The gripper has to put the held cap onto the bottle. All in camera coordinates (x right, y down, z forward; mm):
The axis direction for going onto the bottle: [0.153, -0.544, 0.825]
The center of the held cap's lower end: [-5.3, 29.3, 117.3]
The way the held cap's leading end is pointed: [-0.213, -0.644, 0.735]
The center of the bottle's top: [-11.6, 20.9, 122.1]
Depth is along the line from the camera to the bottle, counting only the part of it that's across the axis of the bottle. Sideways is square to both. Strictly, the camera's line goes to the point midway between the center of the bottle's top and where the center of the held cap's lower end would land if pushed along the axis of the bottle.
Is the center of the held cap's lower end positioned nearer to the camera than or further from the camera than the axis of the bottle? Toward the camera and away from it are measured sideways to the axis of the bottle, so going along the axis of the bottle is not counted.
Further

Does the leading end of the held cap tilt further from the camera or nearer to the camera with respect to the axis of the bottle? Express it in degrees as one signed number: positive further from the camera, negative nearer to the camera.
-3

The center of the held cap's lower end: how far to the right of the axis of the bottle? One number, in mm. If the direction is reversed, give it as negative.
8.5

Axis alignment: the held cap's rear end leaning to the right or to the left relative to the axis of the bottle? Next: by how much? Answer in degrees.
Right, 22 degrees
